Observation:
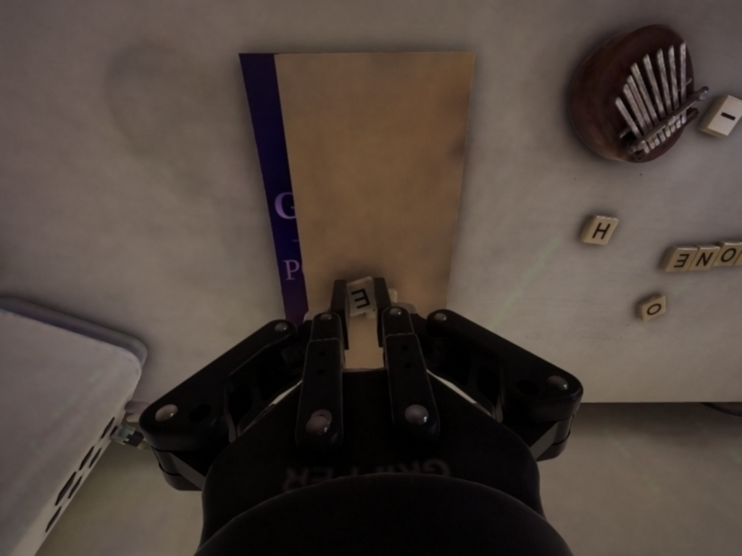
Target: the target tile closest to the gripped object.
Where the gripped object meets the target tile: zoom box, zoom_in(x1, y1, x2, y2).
zoom_in(270, 220, 410, 360)
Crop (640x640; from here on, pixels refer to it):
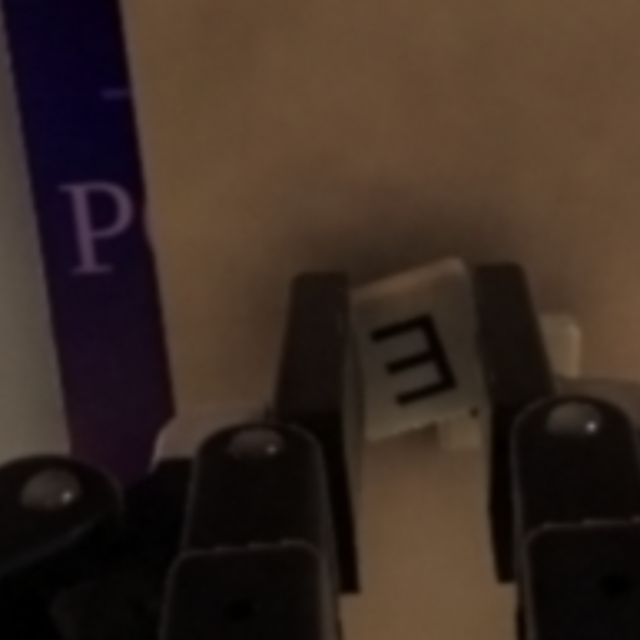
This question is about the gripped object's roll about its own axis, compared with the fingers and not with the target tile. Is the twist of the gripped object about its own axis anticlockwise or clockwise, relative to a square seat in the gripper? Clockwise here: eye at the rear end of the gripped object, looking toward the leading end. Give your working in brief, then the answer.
Across its leading end, its midline runs from (341, 365) to (483, 318)
Square in the fingers, that would run from (337, 347) to (487, 337)
So it's rolled about 16° anticlockwise
Answer: anticlockwise
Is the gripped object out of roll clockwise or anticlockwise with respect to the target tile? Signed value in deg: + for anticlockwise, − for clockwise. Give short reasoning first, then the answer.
Across its leading end, its midline runs from (341, 365) to (483, 318)
Matched to the target tile, that would run from (337, 346) to (487, 338)
So it's rolled about 17° anticlockwise
Answer: +17
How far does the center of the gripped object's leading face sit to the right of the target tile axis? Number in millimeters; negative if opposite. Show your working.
Leading end at (412, 342), target tile at (509, 390)
Gap along the axis ≈ 5.0 mm
Pushed straight on, it lands at (409, 322)
Its miss has a component of 85.1 px to the left
Scale that way ≈ 7.48 px/mm
Offset = 85.1 / 7.48 = 11.4 mm
Answer: -11.4
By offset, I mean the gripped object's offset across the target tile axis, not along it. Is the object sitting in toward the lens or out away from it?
in
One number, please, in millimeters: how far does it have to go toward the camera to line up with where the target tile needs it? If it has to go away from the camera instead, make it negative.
-13.5 mm
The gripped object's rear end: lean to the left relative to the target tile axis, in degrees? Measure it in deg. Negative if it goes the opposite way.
+1
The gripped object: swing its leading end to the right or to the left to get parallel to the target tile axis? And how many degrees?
left, 1°
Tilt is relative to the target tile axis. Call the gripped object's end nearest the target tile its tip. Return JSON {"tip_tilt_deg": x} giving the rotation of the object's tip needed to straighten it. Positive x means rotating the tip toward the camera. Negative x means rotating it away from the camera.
{"tip_tilt_deg": 6}
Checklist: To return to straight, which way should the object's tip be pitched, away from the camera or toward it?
The tip should be pitched 6° toward the camera.
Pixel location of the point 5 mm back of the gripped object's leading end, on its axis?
(413, 359)
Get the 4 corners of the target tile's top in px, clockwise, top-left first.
(436, 334), (581, 324), (578, 444), (440, 454)
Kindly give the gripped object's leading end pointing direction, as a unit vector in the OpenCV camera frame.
[-0.06, -0.38, 0.92]
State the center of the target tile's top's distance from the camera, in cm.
19.4 cm
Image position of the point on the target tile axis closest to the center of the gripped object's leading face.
(514, 411)
